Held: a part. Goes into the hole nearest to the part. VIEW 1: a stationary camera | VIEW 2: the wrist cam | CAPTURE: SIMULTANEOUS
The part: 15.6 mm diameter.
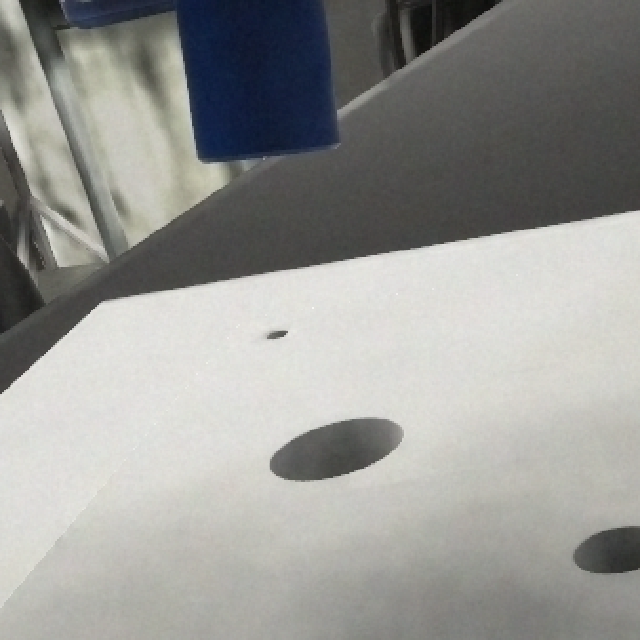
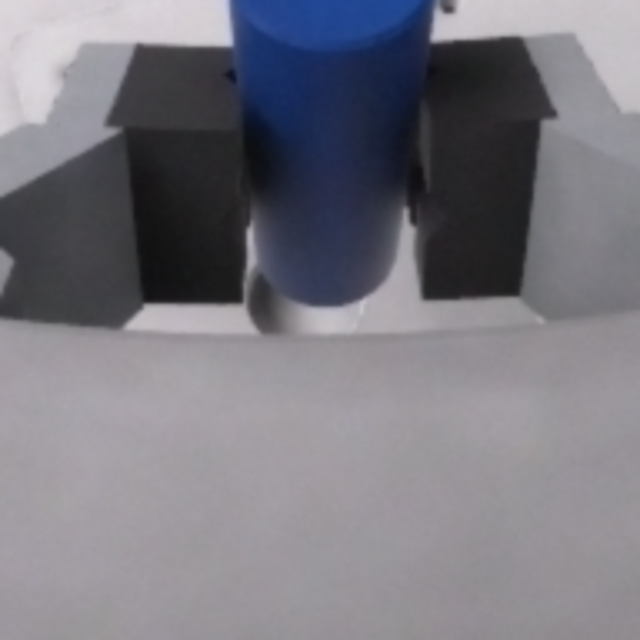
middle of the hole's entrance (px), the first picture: (336, 447)
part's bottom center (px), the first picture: (270, 155)
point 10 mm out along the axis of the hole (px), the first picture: (315, 371)
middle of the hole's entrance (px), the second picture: (305, 294)
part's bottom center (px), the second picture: (326, 246)
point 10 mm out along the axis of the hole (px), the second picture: (305, 283)
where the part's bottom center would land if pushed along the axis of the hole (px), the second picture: (322, 294)
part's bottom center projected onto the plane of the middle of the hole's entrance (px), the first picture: (352, 448)
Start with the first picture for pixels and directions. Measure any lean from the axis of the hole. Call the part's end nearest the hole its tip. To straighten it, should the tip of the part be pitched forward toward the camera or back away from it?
The tip should be pitched back away from the camera.
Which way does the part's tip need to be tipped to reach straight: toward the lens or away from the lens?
Away from the lens, by 10°.
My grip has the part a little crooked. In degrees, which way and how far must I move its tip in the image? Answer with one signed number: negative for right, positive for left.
-9°
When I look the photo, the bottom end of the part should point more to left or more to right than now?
right
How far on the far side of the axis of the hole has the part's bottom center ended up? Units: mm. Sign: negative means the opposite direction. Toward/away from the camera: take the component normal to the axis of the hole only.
-2
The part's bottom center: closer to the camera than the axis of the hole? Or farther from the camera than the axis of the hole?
closer
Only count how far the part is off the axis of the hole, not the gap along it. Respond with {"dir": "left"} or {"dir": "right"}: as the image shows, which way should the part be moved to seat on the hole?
{"dir": "left"}
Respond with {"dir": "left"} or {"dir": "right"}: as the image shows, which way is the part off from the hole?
{"dir": "right"}
